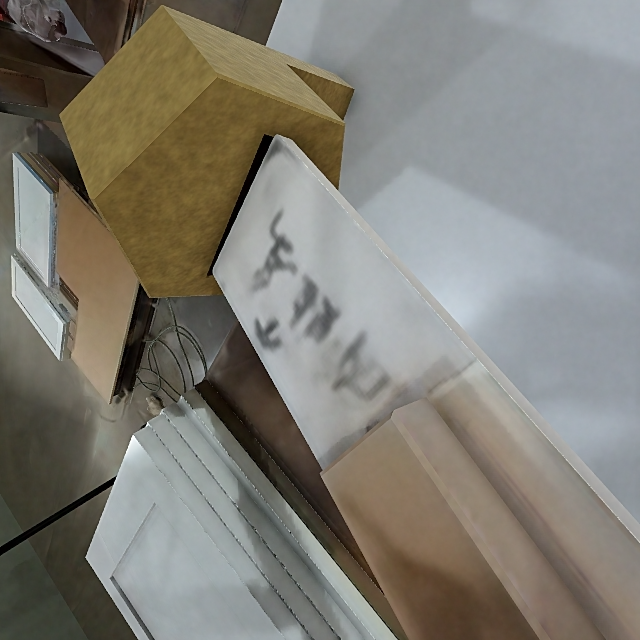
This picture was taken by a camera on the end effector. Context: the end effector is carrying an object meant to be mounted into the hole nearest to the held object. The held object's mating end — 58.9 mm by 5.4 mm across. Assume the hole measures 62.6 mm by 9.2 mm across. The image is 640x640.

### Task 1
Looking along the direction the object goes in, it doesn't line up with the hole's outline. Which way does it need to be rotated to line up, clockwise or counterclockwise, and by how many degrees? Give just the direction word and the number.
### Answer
counterclockwise 3

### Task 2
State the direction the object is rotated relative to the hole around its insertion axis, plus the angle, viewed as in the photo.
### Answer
clockwise, 3°

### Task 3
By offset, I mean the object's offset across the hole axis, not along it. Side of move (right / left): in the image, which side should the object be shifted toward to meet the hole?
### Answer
Left

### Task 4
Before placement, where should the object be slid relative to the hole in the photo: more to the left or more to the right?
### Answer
It should be slid more to the left.

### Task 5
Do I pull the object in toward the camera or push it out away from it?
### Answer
Push it out away from the camera, 4 mm.

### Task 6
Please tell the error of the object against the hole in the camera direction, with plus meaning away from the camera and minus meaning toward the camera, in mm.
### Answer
-4 mm
